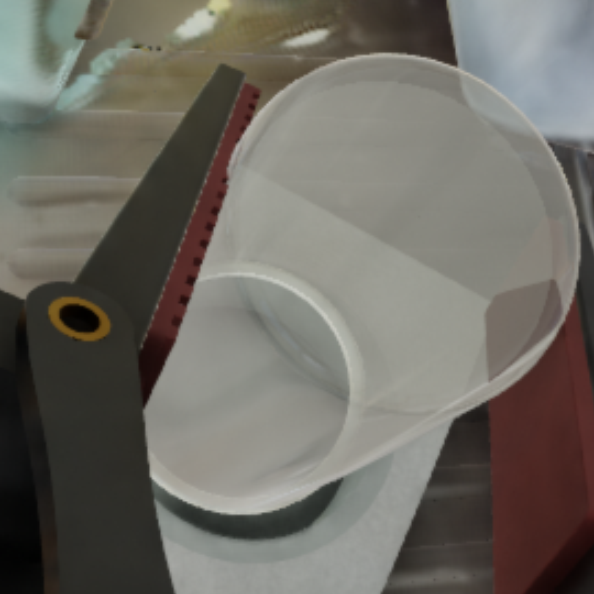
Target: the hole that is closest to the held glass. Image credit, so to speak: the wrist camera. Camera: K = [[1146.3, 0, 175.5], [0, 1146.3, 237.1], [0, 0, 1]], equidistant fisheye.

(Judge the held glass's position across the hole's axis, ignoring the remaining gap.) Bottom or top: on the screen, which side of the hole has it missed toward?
top
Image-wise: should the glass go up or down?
Down
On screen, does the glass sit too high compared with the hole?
Yes
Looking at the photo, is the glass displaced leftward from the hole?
Yes
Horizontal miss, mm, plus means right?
-3.5 mm
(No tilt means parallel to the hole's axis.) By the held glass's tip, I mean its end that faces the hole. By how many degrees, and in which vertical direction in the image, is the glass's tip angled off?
7.1° up
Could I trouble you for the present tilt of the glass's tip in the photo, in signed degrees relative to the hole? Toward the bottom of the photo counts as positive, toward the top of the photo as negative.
-7.1°
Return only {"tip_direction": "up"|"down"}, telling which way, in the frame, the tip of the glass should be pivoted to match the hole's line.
{"tip_direction": "down"}
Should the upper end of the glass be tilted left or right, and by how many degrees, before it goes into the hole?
Right, 3.6 degrees
